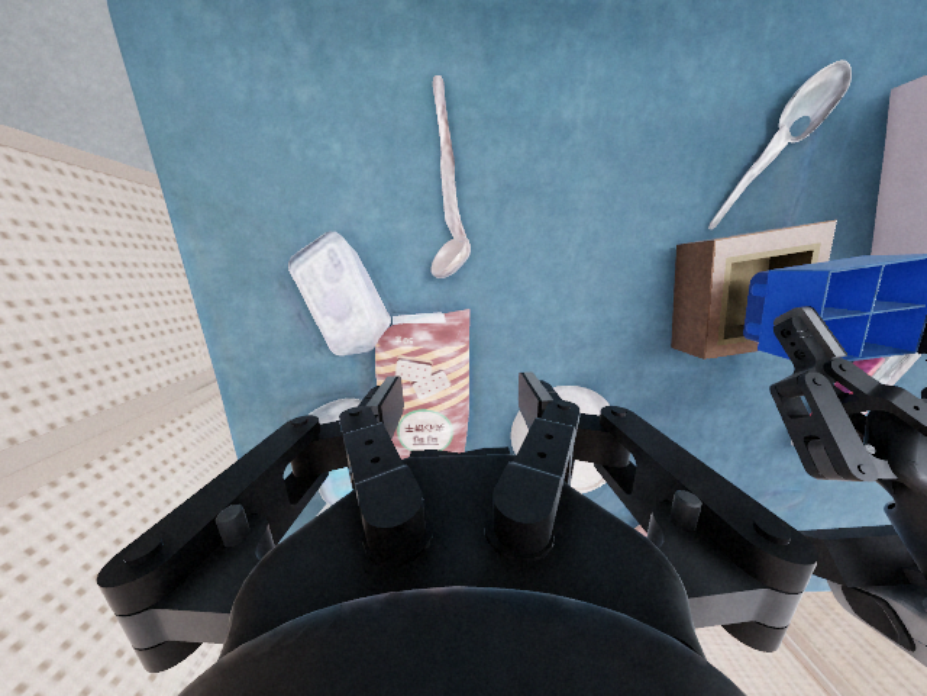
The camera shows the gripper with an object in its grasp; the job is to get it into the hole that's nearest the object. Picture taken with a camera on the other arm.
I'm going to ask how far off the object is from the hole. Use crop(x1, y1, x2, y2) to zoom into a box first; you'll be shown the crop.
crop(670, 200, 920, 450)
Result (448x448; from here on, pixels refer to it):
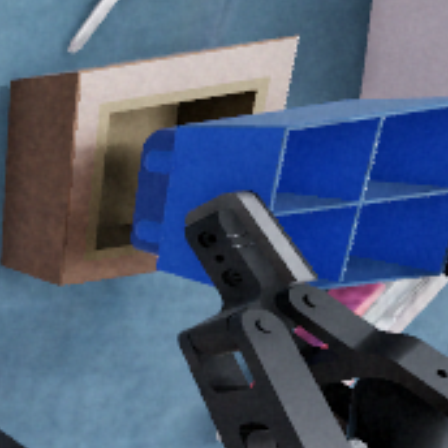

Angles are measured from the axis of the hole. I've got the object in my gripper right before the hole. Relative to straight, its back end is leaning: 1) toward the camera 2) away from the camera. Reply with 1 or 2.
1

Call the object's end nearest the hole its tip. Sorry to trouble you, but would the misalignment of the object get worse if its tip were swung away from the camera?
Yes

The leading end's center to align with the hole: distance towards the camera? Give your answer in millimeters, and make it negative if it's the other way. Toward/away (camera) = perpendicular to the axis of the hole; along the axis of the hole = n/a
1.8

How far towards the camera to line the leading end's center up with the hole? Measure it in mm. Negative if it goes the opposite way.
1.8

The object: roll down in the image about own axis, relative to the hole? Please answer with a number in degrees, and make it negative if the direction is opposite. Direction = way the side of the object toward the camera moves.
0

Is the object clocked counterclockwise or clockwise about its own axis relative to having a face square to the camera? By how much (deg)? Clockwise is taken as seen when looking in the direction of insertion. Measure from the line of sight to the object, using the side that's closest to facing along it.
counterclockwise, 16 deg

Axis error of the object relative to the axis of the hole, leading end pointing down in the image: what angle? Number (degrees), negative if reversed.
-1

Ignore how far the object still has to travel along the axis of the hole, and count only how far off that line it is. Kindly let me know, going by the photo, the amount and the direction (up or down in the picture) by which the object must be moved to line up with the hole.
Up, 3.9 mm

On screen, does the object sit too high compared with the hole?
No
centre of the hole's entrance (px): [172, 173]
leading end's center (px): [203, 184]
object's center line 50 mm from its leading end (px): [351, 202]
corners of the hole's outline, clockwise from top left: [109, 113], [257, 89], [231, 229], [94, 250]
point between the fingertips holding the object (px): [317, 191]
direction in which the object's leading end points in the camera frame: [0.06, -0.29, 0.96]
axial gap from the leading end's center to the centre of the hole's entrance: 12.9 mm
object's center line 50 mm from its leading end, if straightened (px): [362, 199]
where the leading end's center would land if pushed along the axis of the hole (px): [173, 181]
